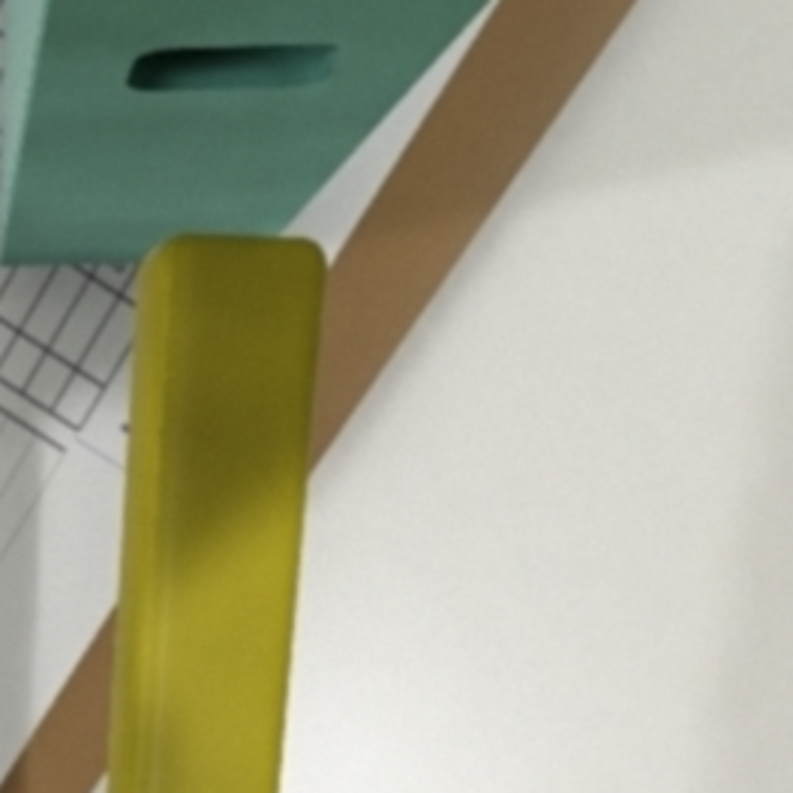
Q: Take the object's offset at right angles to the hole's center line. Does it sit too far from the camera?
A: Yes.
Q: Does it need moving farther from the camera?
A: No.
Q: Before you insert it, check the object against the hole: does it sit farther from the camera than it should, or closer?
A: Farther
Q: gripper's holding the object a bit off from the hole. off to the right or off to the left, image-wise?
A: to the right
